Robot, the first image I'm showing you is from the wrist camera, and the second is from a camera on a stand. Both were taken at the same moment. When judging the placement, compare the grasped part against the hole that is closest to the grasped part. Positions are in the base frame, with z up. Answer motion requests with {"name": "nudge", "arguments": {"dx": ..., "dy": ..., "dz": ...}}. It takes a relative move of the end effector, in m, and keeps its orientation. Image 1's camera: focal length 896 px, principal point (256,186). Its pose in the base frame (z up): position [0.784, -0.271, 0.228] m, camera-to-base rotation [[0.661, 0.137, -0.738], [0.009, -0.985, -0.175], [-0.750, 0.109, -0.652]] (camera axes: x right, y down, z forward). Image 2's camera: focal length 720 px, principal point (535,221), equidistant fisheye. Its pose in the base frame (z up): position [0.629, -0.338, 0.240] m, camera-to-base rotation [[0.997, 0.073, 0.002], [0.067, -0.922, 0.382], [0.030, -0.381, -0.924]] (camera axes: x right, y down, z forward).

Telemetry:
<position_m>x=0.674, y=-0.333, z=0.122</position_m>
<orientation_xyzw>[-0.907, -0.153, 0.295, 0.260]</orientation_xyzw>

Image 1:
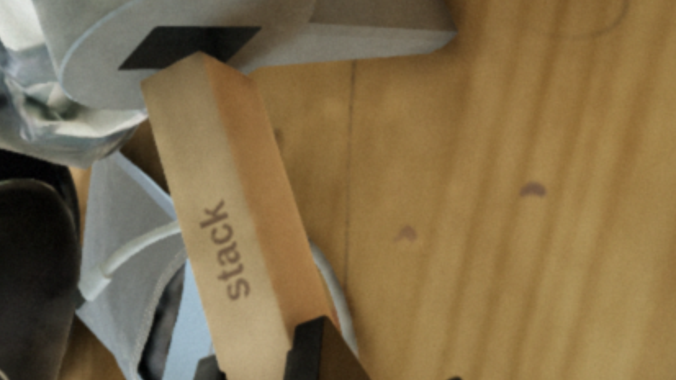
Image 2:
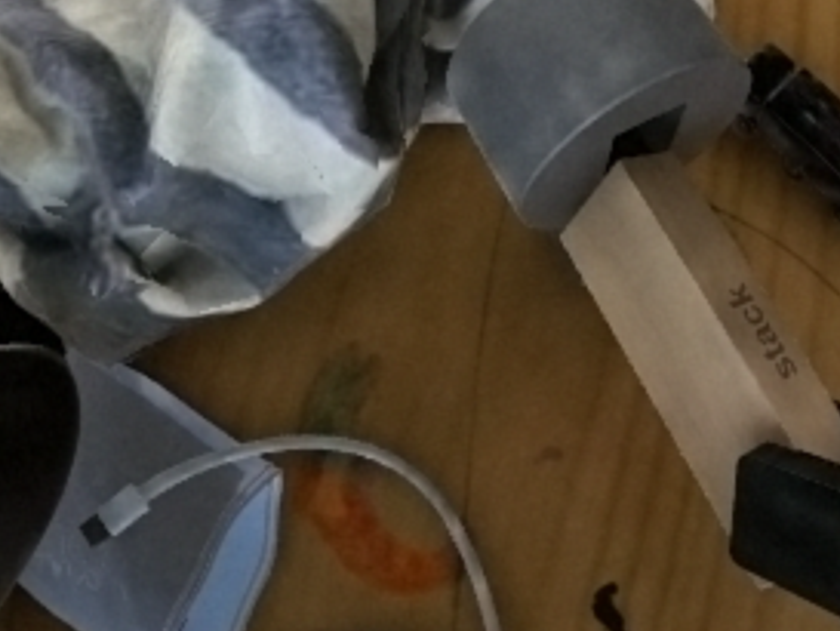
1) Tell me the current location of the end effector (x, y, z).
x=0.674, y=-0.333, z=0.122
